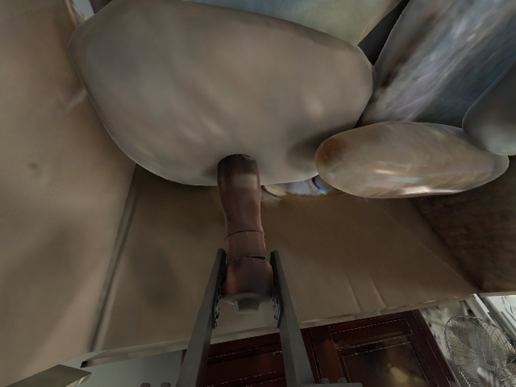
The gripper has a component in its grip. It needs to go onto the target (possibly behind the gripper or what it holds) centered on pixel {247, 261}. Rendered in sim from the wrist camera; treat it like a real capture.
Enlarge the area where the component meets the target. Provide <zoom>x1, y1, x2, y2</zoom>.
<zoom>200, 240, 310, 350</zoom>
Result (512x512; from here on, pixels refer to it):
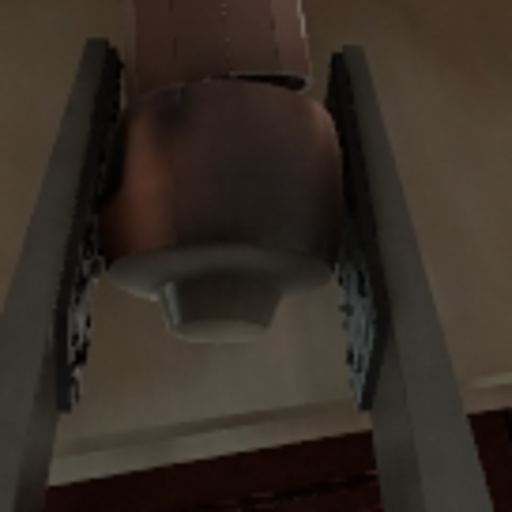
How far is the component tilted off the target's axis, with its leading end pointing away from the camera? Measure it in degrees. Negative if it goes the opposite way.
13
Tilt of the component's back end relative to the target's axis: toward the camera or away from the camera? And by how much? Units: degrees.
toward, 13 degrees
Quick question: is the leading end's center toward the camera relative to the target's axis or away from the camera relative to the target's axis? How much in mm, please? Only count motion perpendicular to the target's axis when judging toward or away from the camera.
Hard to tell from this view: probably between 8 mm toward and 6 mm away. A closer look or another angle would help.
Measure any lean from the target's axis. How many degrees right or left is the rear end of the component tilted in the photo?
8° left.
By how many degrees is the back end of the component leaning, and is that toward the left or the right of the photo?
8°, toward the left.
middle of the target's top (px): (222, 97)
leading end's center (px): (225, 129)
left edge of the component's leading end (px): (115, 130)
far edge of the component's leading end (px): (226, 170)
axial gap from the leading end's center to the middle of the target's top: 6 mm
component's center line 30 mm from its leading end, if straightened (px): (247, 330)
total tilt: 16 degrees
